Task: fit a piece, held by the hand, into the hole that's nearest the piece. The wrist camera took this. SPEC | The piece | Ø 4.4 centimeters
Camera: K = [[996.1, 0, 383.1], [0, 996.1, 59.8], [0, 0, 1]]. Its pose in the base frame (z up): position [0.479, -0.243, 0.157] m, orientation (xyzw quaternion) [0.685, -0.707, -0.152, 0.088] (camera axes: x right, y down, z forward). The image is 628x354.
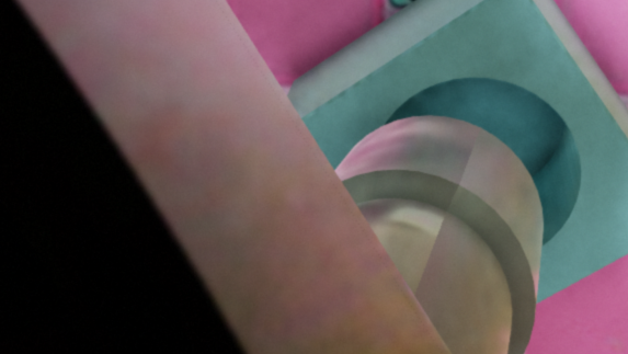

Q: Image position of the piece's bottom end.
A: [433, 221]

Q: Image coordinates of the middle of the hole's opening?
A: [475, 175]

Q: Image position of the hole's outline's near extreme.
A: [479, 77]

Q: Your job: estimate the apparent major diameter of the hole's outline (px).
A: 210

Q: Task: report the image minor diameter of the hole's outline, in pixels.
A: 188

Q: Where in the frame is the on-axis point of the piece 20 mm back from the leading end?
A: [417, 258]

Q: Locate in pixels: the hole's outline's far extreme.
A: [471, 266]

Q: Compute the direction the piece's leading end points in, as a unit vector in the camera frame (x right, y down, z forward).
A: [0.19, -0.19, 0.96]

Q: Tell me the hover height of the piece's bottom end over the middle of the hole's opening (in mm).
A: 24.7

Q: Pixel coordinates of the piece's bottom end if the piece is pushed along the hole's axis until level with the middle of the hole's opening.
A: [437, 167]

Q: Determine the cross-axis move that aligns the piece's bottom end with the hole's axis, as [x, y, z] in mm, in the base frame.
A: [-1.9, -8.5, 0.0]

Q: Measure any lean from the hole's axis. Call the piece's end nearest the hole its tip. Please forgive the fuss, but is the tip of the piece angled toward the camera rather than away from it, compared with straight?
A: No

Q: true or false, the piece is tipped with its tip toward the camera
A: false

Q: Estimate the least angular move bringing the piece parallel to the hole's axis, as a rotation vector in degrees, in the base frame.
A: [6, -9, 0]

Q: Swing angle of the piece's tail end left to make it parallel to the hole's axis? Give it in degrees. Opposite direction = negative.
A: -6

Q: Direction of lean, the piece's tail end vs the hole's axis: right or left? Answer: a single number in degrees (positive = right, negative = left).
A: -6

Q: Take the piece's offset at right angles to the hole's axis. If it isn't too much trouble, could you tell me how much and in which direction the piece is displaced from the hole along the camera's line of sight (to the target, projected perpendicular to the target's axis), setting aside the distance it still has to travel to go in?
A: 1.5 mm toward the camera

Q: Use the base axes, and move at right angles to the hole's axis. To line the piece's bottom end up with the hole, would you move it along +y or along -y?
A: -y

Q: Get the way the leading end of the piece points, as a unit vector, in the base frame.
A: [-0.15, -0.10, -0.98]

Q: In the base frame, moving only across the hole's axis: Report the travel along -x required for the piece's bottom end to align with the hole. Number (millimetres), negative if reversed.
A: 1.9
